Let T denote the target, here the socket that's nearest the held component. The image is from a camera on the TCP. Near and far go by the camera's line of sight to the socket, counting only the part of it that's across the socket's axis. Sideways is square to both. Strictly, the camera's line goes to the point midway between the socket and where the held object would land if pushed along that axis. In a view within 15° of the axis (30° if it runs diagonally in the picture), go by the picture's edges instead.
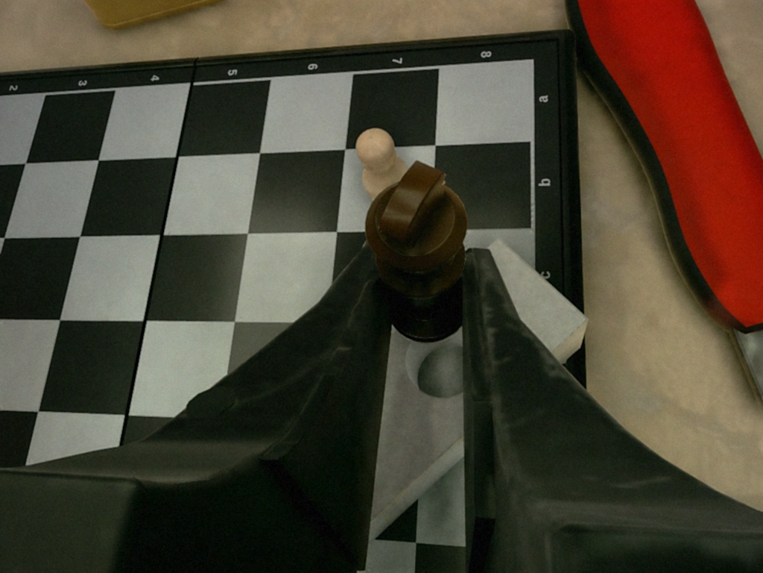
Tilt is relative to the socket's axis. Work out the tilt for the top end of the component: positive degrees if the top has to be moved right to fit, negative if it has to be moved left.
-5°
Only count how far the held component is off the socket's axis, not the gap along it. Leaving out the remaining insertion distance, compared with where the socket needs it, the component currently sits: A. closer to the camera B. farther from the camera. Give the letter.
B
